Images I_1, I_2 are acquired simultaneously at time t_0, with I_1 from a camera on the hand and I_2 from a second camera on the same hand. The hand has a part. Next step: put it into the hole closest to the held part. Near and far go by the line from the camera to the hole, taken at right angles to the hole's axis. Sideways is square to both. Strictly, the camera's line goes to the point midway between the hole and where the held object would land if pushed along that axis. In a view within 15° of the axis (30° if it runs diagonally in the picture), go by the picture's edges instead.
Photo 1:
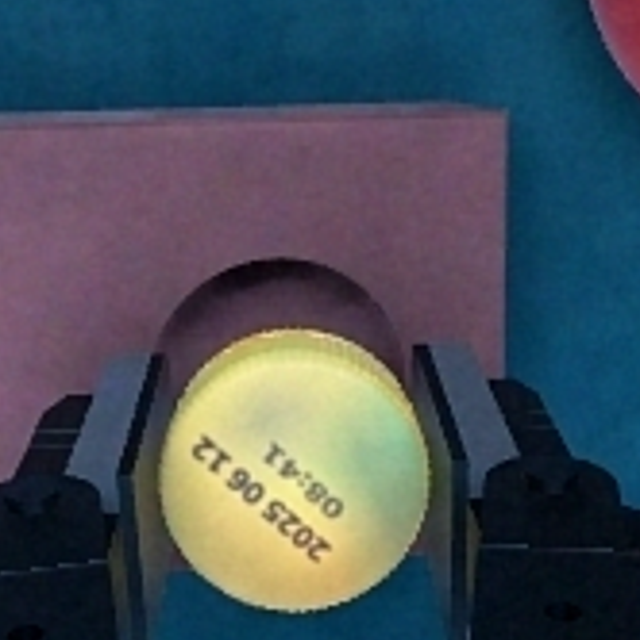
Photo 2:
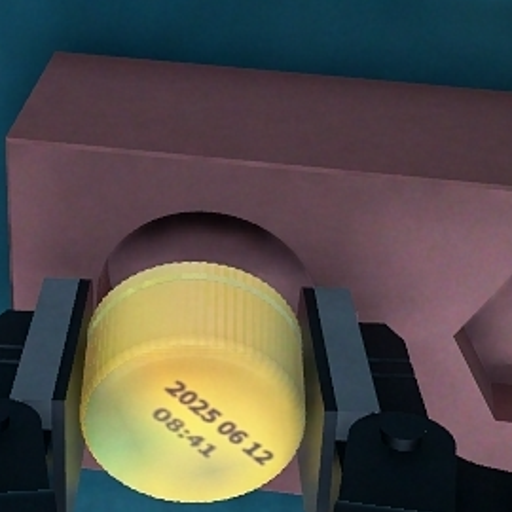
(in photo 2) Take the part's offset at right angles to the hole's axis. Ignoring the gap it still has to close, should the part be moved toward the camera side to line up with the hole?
No
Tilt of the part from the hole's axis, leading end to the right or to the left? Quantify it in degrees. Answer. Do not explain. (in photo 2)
7° left
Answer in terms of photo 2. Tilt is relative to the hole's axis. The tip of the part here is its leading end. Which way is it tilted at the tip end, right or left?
left
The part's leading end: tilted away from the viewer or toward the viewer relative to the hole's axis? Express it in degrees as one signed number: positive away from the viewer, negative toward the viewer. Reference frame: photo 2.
-5
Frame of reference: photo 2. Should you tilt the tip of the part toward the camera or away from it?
away
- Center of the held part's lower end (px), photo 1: [294, 452]
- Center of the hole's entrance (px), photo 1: [278, 385]
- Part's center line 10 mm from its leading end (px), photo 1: [294, 471]
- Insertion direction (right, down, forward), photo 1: [-0.14, -0.25, 0.96]
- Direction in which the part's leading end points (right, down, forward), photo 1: [-0.03, -0.16, 0.99]
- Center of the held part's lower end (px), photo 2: [194, 346]
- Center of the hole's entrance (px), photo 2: [206, 309]
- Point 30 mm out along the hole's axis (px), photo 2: [179, 430]
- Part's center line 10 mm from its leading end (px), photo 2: [193, 394]
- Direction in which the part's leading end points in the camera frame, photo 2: [0.03, -0.59, 0.80]
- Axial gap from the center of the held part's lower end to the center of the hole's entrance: 16 mm
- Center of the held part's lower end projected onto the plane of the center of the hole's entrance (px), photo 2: [207, 286]
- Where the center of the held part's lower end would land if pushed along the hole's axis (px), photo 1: [279, 416]
